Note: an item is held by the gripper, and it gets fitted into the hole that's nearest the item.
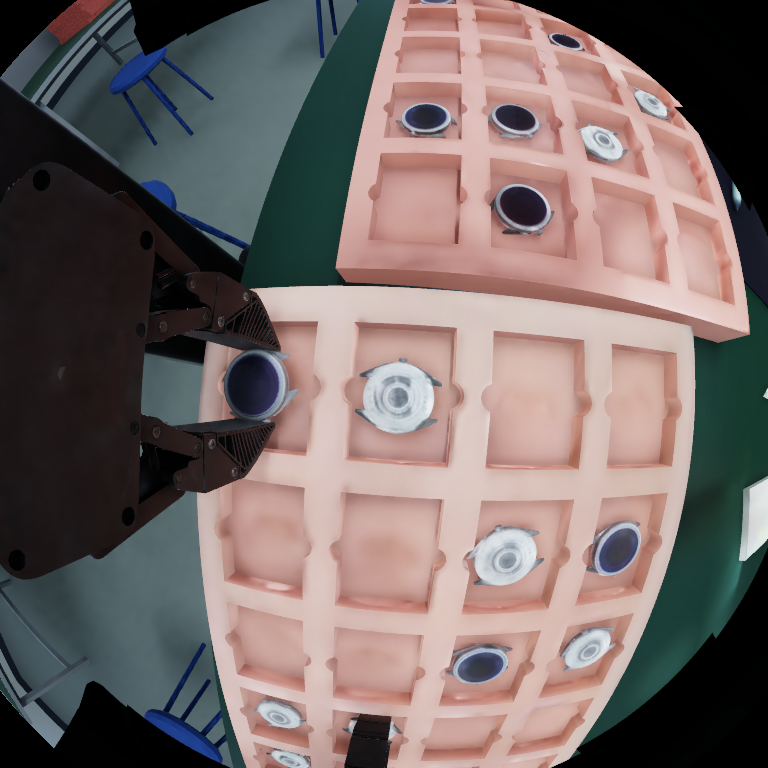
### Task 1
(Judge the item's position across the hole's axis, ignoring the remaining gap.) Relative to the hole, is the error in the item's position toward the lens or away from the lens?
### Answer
Away from the lens
